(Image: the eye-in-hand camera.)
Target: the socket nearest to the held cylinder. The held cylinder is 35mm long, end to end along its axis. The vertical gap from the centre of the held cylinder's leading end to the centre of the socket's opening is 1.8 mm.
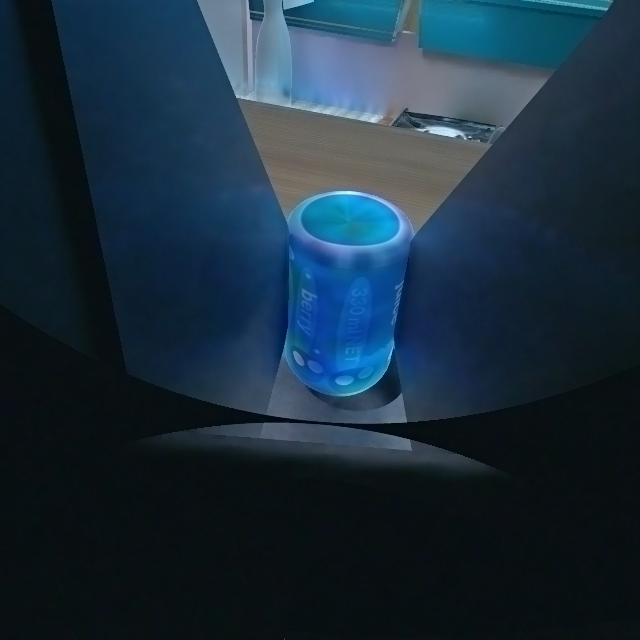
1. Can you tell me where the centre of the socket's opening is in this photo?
(353, 368)
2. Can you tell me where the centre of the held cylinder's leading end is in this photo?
(337, 360)
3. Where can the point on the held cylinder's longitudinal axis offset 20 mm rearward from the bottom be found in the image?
(345, 287)
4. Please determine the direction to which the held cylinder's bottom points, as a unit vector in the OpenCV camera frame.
[-0.05, 0.72, 0.69]
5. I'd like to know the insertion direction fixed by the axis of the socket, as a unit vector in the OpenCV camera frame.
[-0.05, 0.78, 0.62]
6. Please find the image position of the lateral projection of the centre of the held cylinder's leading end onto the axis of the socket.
(354, 362)
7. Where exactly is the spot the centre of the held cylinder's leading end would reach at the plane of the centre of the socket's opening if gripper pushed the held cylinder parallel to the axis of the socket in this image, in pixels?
(336, 366)
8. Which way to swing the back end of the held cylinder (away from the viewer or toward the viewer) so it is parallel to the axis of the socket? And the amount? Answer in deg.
5° away
